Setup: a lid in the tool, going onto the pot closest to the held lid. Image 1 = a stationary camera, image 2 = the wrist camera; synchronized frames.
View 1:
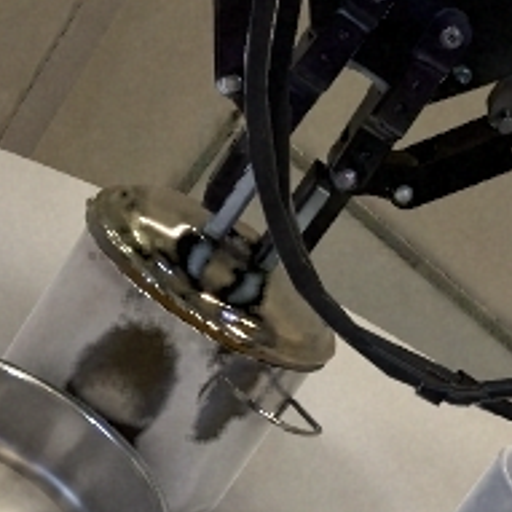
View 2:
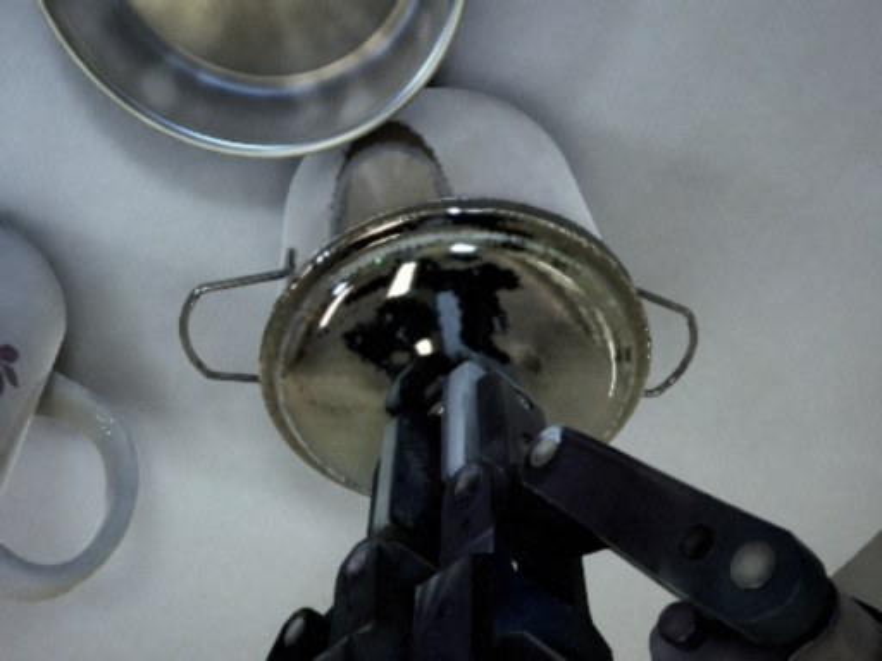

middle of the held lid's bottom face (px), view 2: (456, 378)
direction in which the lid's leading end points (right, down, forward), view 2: [-0.06, -0.61, 0.79]
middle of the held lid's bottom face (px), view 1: (218, 273)
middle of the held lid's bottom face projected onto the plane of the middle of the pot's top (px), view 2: (454, 365)
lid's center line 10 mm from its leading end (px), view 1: (234, 249)
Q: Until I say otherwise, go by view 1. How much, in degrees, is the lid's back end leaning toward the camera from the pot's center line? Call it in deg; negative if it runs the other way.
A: 2.1
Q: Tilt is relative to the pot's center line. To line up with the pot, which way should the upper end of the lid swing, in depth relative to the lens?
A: Away from the lens
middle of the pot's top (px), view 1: (209, 283)
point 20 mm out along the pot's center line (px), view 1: (241, 236)
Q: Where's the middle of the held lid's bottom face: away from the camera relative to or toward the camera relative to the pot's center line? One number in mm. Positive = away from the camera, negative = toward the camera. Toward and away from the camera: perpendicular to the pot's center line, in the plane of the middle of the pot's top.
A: -0.1
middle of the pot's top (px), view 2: (456, 364)
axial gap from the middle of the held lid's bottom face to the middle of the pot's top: 4.8 mm
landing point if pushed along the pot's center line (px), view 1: (210, 284)
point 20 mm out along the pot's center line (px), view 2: (465, 421)
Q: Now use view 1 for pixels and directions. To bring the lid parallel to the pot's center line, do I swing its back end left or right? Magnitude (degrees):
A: left, 1.0°
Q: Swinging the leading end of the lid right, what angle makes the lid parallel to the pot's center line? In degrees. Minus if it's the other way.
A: 1.0
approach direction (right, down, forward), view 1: [-0.56, 0.79, 0.24]
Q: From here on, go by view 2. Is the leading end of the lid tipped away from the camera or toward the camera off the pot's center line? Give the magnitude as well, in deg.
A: away, 1.3°
